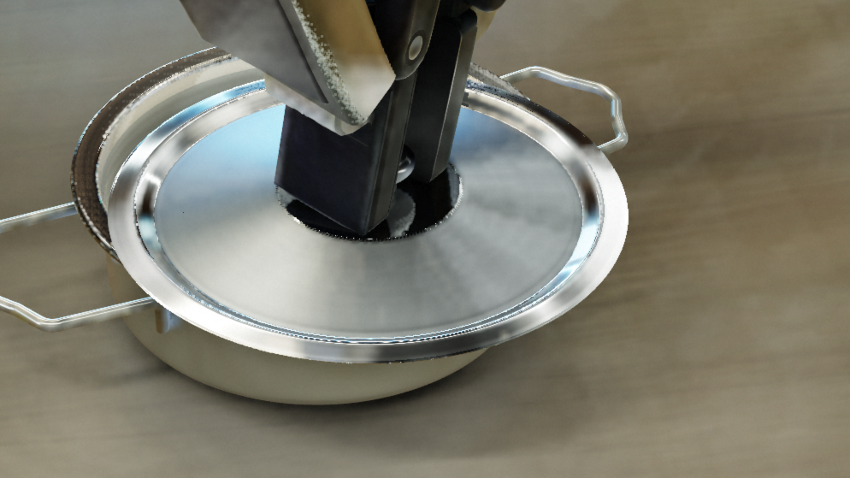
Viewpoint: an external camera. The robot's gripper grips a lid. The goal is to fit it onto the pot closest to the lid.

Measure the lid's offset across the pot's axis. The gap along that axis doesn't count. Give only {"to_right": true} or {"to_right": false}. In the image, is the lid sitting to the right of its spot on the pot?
{"to_right": true}

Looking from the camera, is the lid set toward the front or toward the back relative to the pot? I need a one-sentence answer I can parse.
It is set toward the front.

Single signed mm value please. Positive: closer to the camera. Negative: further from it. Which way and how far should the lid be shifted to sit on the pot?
-23.4
